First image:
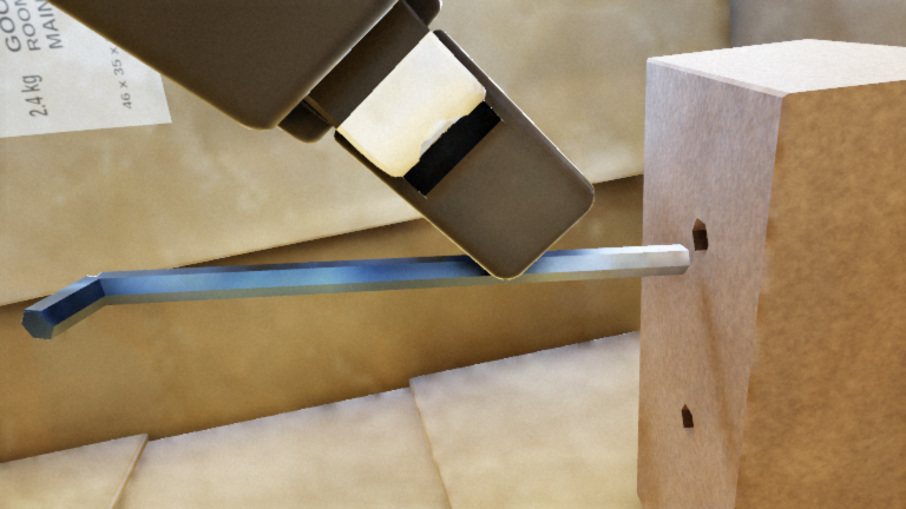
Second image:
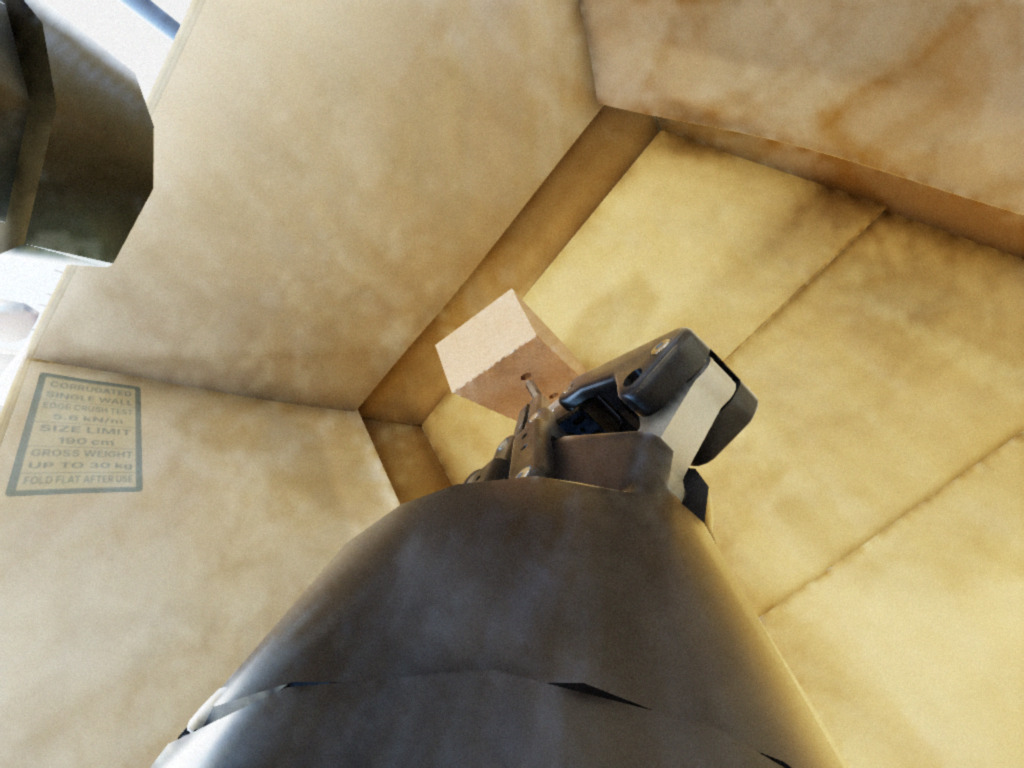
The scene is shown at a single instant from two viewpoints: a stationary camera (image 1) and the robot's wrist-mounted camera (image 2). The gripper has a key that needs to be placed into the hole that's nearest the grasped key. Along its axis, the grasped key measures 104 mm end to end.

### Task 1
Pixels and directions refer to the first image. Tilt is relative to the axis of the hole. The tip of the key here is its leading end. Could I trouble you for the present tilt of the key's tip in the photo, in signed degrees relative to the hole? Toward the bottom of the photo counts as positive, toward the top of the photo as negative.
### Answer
+3°
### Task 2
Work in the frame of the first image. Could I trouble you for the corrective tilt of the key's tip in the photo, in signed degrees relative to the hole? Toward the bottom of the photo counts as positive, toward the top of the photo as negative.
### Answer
-3°
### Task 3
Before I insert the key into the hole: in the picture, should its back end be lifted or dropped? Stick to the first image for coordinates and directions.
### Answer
Dropped
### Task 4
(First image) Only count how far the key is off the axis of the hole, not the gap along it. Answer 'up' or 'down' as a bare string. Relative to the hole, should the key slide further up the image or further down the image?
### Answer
up
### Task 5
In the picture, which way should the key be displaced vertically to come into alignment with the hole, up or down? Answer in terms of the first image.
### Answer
Up
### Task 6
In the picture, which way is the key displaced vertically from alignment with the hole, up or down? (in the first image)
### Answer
Down
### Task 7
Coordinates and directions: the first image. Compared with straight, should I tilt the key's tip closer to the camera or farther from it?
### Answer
Closer to the camera.
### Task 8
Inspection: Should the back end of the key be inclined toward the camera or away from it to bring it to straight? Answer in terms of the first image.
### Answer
The back end should be inclined 9° away from the camera.
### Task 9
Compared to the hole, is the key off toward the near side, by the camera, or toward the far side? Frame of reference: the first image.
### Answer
Toward the far side, 2.8 mm.
